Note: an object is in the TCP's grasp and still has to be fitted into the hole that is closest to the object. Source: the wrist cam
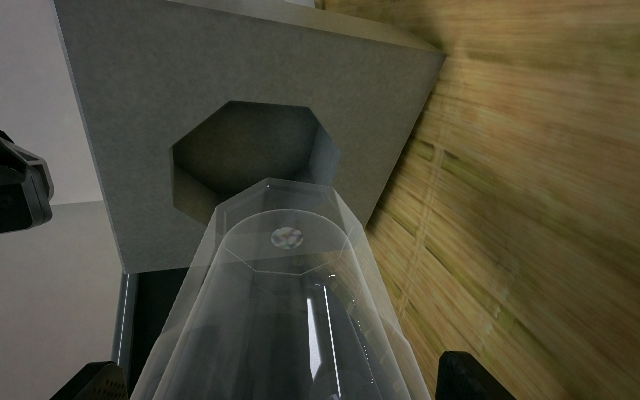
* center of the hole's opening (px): (260, 179)
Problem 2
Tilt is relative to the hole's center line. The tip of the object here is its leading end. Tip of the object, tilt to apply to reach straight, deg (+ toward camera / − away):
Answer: 5°
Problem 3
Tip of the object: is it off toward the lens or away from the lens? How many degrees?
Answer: Away from the lens, 5°
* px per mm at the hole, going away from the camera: 2.2
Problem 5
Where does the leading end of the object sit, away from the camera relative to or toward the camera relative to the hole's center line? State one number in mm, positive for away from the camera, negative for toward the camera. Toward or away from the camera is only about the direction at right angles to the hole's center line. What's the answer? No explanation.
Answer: 10.2
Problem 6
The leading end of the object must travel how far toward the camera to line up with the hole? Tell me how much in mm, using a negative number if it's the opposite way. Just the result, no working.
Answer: 10.2
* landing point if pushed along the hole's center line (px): (274, 196)
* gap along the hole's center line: 19.5 mm
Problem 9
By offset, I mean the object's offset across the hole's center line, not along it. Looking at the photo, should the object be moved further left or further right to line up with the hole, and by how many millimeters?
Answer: Further left, 3.3 mm
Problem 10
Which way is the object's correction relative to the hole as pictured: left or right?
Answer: Left
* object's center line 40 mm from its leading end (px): (285, 360)
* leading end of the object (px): (287, 235)
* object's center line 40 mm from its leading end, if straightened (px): (325, 356)
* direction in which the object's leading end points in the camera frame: [-0.07, -0.66, 0.75]
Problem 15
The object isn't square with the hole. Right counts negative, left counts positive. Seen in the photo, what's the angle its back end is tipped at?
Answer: 14°
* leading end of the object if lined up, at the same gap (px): (271, 218)
